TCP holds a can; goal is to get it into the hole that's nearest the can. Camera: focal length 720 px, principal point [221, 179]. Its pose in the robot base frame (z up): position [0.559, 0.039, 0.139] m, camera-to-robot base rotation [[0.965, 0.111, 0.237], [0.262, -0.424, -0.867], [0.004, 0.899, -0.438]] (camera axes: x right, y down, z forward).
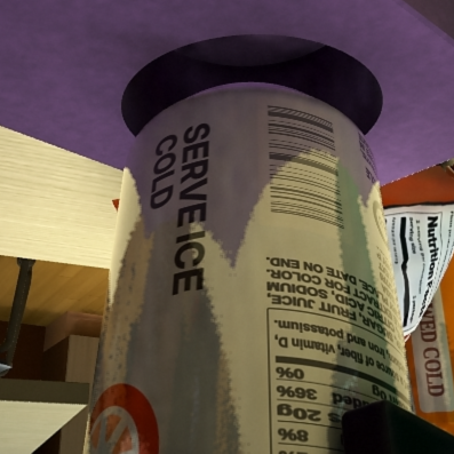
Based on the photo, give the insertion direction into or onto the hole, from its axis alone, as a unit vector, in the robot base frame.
[0.00, 0.00, -1.00]

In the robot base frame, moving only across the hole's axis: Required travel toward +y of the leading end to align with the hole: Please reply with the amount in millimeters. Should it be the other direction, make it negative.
+3.7

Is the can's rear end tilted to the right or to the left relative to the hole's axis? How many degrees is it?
1 degree left

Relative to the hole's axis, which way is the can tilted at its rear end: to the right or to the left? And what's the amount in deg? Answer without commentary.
1 degree left

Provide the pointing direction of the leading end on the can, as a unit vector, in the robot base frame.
[0.09, -0.24, -0.97]

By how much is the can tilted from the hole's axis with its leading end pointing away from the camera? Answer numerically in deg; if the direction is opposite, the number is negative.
+15

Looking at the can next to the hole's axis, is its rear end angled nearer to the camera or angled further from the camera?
nearer

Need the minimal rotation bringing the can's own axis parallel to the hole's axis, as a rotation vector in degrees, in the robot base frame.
[14, 5, 0]

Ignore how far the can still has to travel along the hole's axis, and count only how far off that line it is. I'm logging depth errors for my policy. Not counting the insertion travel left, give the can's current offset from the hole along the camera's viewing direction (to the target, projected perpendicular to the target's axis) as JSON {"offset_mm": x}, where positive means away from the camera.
{"offset_mm": 3.6}

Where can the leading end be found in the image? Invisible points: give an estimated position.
[249, 153]

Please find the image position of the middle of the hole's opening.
[251, 114]

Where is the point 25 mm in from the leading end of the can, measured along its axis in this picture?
[249, 238]

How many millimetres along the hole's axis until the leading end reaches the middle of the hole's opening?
8.7 mm

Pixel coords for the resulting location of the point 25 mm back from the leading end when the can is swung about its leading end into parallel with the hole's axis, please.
[251, 252]

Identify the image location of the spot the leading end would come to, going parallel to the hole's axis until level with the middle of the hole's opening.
[248, 122]
